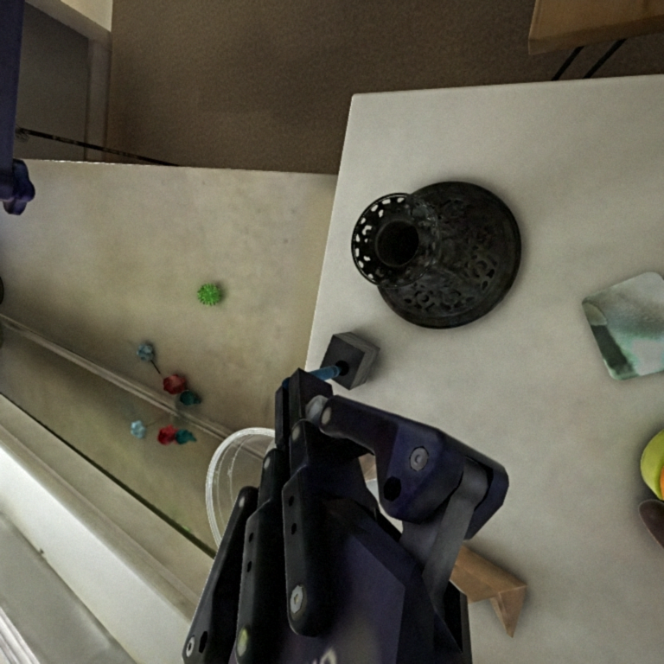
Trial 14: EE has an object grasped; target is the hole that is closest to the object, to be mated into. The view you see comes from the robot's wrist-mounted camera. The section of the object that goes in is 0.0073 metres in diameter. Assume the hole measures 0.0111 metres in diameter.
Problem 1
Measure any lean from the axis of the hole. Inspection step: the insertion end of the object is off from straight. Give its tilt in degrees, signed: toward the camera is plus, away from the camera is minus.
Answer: -11.3°
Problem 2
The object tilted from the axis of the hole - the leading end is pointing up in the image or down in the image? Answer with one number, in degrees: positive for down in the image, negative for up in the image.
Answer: 0.5
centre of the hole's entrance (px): x=341, y=368
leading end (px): x=339, y=369
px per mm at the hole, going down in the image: 1.4
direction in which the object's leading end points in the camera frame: [0.33, 0.00, 0.94]
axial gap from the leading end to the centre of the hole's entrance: 0.5 mm
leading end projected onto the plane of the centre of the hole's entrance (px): x=339, y=369
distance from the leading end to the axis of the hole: 1.8 mm
